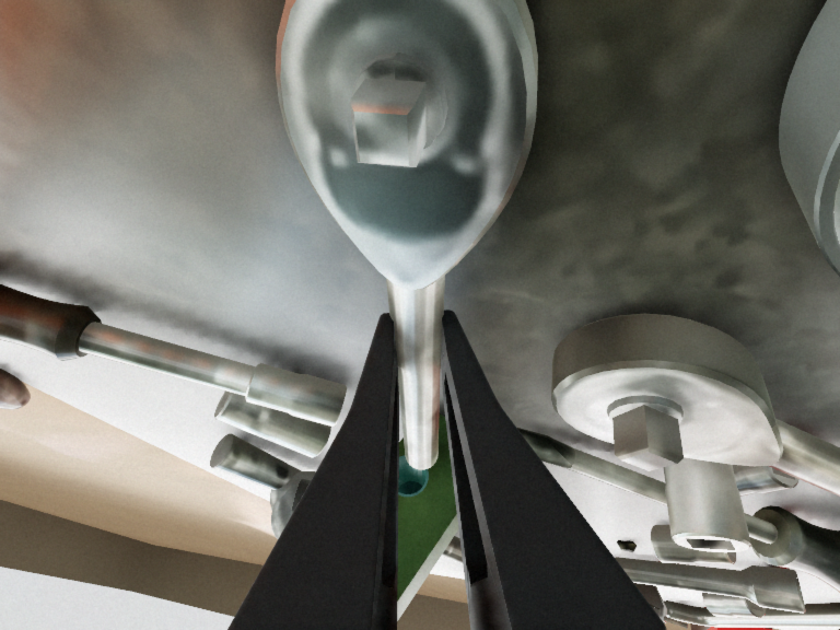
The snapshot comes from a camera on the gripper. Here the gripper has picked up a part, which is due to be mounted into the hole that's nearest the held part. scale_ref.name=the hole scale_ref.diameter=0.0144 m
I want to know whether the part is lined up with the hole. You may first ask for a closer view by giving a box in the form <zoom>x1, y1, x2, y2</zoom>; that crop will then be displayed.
<zoom>350, 380, 480, 510</zoom>
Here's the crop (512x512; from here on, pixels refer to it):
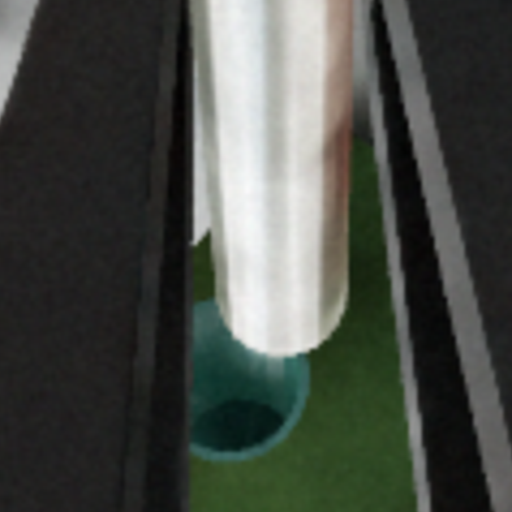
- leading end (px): (282, 299)
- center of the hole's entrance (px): (228, 376)
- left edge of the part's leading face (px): (217, 305)
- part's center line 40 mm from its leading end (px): (275, 81)
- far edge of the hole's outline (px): (222, 305)
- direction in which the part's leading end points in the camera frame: [0.02, 0.67, 0.74]
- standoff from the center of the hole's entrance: 8.5 mm
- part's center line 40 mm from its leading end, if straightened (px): (274, 131)
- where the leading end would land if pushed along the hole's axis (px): (283, 327)
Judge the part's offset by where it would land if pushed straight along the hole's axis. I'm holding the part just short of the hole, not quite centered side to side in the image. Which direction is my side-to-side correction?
Leftward.
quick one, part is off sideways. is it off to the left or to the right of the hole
to the right
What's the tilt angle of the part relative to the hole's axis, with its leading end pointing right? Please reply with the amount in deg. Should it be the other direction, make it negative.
-1
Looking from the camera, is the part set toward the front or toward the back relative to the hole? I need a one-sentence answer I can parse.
It is set toward the back.
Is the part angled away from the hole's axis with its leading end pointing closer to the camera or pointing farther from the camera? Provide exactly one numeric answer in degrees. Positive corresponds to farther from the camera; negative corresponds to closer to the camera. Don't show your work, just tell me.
-6
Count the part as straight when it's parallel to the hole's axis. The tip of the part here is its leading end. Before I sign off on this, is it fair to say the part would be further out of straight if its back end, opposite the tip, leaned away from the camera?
Yes
